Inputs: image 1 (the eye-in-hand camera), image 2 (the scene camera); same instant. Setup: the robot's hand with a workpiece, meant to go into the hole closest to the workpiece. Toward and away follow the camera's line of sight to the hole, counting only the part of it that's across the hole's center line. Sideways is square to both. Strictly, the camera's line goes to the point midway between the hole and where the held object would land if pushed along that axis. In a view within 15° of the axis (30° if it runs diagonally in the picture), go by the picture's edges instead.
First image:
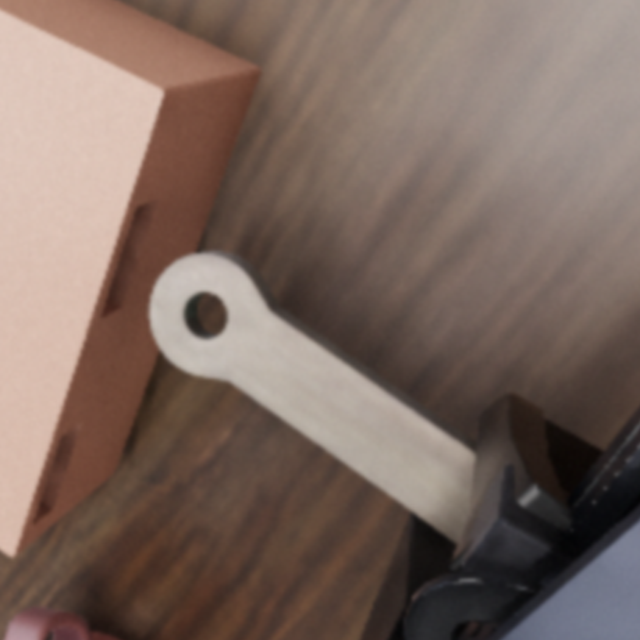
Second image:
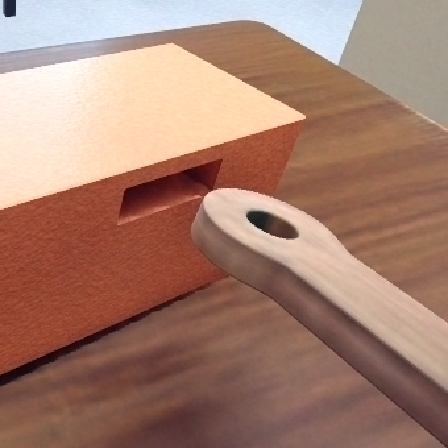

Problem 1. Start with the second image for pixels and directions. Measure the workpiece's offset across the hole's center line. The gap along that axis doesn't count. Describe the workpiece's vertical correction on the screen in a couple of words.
Move it down

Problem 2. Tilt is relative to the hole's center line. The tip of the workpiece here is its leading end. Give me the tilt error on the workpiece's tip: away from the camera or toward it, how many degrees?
Away from the camera, 6°

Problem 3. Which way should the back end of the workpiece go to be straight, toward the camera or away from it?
Away from the camera, by 6°.

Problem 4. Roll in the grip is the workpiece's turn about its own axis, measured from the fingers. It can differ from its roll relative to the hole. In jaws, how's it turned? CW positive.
+12°

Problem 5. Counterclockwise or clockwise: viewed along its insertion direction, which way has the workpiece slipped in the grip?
It has slipped clockwise in the grip.

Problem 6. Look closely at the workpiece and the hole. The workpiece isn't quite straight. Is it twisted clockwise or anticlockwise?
clockwise

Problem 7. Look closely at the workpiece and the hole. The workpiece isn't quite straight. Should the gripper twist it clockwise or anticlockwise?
anticlockwise
